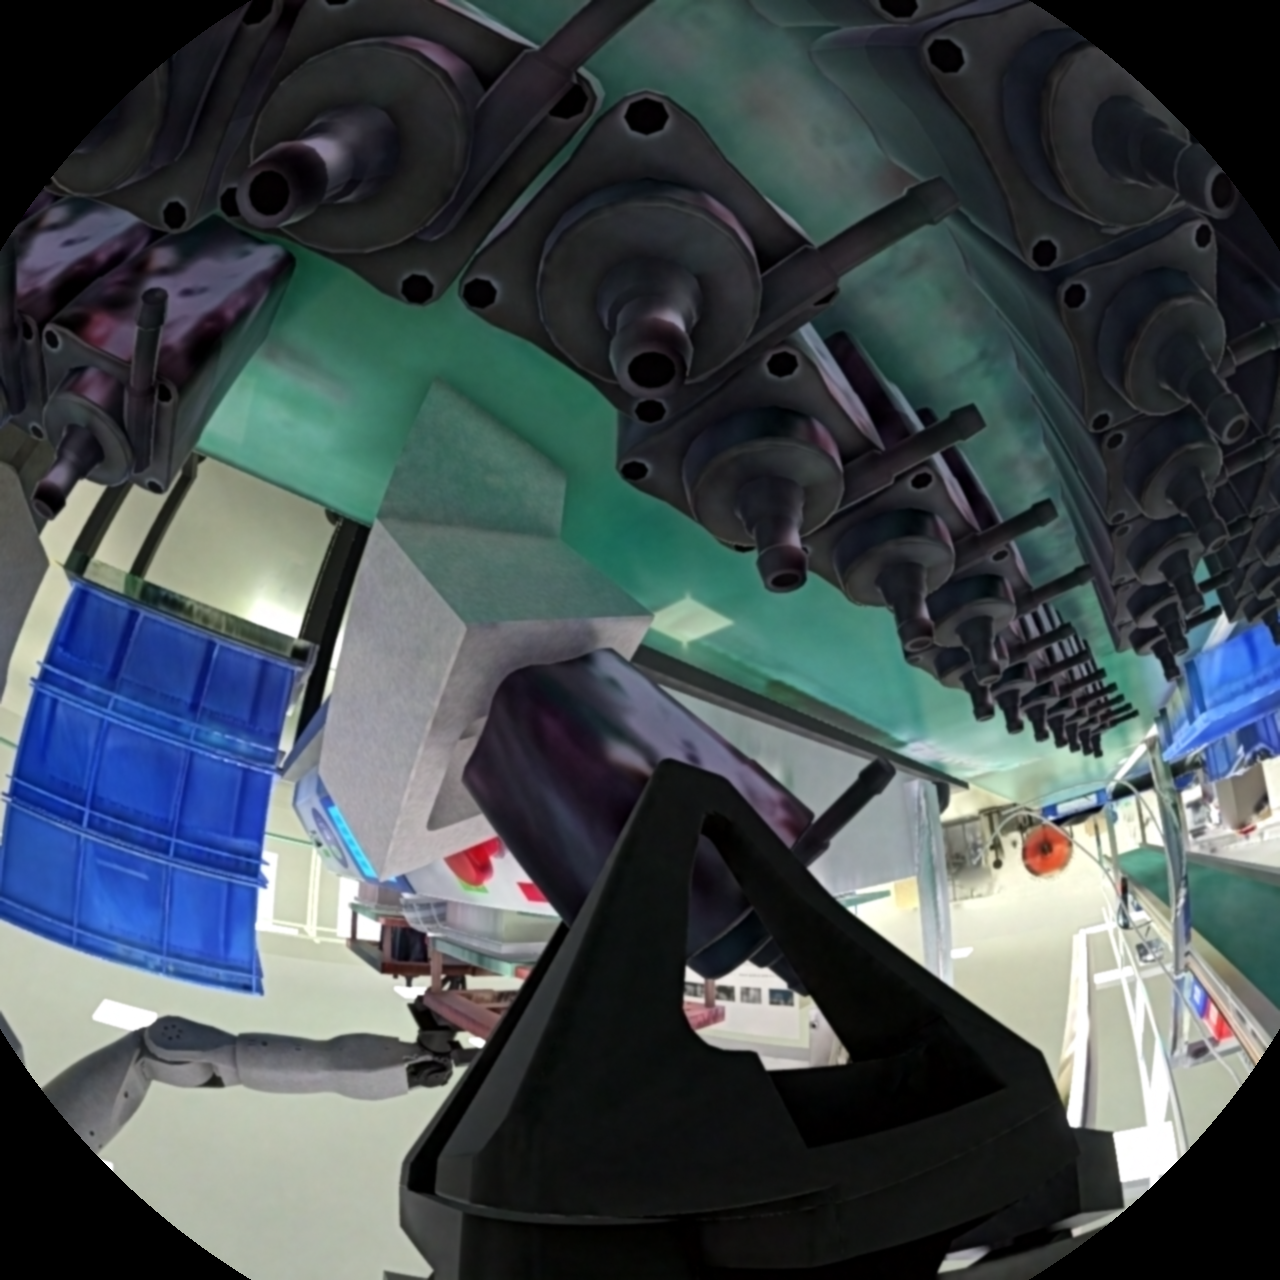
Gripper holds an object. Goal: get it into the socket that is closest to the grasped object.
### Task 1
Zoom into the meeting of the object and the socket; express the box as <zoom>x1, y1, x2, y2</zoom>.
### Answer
<zoom>260, 400, 900, 1040</zoom>
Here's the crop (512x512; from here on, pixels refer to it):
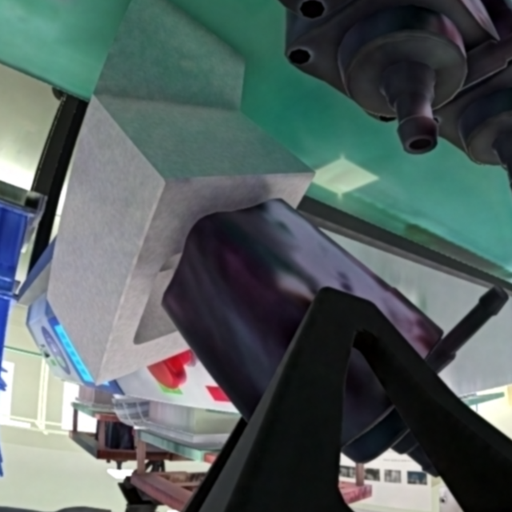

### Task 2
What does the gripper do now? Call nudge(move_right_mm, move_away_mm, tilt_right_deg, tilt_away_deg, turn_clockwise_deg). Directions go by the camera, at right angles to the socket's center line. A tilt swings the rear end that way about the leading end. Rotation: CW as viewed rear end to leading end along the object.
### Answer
nudge(-14.5, 18.5, 0, -3, 4)
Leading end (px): [221, 251]
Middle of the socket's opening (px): [196, 291]
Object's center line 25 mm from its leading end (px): [277, 310]
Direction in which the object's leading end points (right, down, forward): [-0.69, -0.62, 0.38]
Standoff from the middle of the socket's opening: 4.0 mm
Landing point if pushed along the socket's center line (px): [213, 242]
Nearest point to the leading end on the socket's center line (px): [203, 299]
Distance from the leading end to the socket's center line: 23.5 mm
